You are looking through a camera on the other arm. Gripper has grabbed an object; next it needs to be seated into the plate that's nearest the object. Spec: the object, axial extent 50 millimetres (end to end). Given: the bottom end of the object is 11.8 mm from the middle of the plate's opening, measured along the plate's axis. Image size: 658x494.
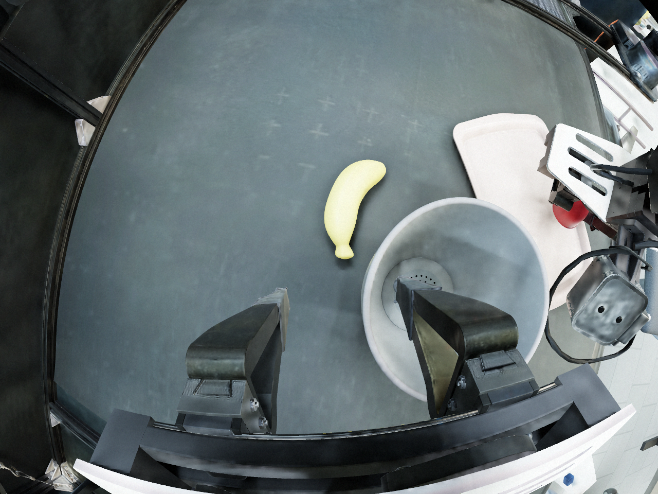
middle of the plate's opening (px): (538, 204)
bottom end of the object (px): (566, 210)
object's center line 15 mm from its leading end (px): (572, 205)
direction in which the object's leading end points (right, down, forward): [0.25, 0.23, 0.94]
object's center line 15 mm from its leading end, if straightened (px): (574, 207)
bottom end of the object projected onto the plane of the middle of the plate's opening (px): (559, 212)
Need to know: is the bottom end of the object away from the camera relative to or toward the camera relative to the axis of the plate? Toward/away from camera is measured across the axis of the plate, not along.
away
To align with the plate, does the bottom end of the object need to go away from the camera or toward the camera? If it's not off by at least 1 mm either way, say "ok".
toward
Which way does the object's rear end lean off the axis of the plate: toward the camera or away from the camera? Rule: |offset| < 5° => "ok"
toward
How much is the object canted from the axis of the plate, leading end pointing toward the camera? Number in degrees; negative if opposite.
-11
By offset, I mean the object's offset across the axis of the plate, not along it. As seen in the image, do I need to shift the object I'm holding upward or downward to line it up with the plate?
upward
